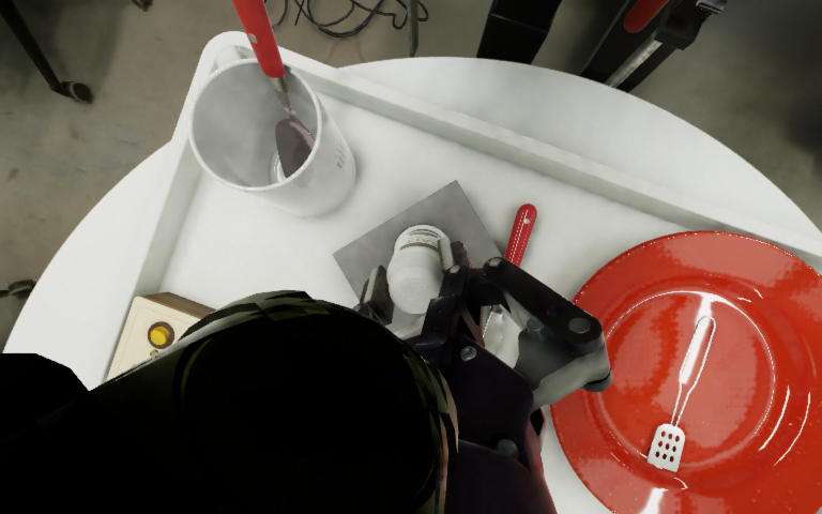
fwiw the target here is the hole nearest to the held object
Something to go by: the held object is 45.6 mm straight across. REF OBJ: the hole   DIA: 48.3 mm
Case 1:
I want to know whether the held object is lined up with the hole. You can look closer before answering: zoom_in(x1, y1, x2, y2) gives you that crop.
zoom_in(370, 190, 490, 310)
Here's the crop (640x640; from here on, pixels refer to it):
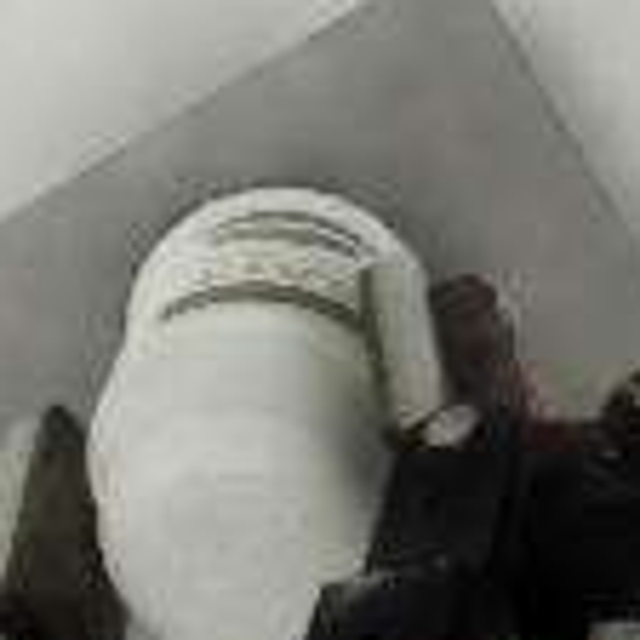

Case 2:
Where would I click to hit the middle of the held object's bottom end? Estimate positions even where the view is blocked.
[282, 340]

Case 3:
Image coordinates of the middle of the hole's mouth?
[277, 337]

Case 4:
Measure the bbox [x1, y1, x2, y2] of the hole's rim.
[119, 178, 436, 495]

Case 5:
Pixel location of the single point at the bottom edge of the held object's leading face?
[285, 484]

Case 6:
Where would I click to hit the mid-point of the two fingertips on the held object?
[244, 392]

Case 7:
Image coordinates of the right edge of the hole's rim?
[436, 337]

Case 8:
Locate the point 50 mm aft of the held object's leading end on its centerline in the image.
[250, 478]

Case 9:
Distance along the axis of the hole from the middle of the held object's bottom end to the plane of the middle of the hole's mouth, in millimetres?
Can't tell exactly from nearly end-on: about 0 to 14 mm. A side view would help.

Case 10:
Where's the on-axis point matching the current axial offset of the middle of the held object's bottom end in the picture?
[278, 336]

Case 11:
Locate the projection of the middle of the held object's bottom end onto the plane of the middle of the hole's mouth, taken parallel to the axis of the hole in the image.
[281, 341]

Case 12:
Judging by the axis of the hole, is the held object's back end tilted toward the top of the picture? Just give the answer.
No

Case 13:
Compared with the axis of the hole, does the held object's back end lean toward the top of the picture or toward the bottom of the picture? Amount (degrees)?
Down, 18.8 degrees

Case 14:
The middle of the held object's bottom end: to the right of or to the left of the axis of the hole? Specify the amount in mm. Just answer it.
Right, 1 mm
